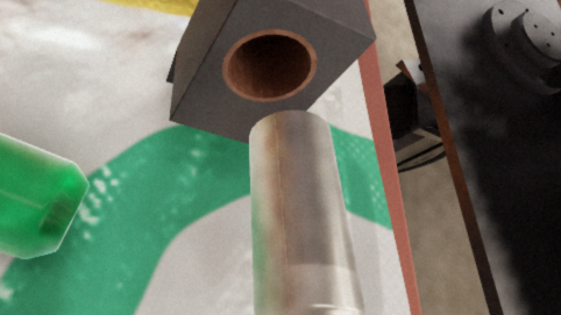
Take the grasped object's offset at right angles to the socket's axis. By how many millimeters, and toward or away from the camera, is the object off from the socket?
0.9 mm toward the camera.
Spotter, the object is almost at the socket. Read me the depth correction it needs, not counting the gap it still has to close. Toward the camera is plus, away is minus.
-0.9 mm
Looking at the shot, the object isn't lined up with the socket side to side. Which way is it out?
Right
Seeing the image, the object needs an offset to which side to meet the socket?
The left
